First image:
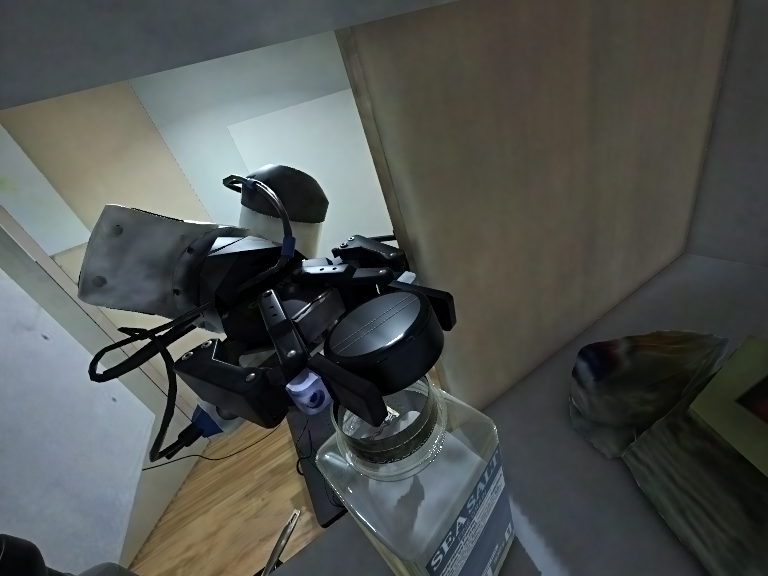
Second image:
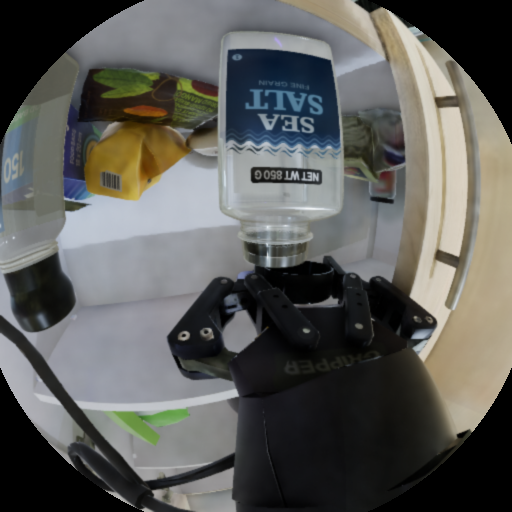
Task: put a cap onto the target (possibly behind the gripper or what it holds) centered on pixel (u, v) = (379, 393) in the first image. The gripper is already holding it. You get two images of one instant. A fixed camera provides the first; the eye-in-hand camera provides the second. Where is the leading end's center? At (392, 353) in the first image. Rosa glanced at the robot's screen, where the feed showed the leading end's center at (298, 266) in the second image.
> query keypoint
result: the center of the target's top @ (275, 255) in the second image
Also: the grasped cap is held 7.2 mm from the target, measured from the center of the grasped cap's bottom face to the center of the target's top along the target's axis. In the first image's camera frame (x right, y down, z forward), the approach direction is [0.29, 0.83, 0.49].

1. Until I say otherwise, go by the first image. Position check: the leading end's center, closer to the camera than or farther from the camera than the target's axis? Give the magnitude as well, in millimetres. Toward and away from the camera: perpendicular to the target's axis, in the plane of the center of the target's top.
farther, 13.3 mm
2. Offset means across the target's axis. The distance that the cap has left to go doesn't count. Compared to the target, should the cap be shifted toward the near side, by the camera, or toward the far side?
Toward the near side, 13.3 mm.
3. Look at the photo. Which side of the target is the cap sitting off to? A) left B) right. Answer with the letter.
B
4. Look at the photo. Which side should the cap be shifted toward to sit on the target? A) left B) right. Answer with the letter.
A
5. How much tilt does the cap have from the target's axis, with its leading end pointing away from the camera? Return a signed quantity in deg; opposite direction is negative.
-7.3
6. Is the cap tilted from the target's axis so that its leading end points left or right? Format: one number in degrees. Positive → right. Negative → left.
+6.7
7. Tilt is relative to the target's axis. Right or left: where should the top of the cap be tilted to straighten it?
right
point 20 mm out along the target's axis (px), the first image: (366, 362)
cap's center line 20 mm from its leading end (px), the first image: (374, 321)
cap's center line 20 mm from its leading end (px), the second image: (296, 291)
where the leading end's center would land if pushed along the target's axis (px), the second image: (299, 257)
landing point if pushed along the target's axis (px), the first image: (395, 363)
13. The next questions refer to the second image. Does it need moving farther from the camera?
Yes.
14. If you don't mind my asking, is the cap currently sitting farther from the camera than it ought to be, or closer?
closer
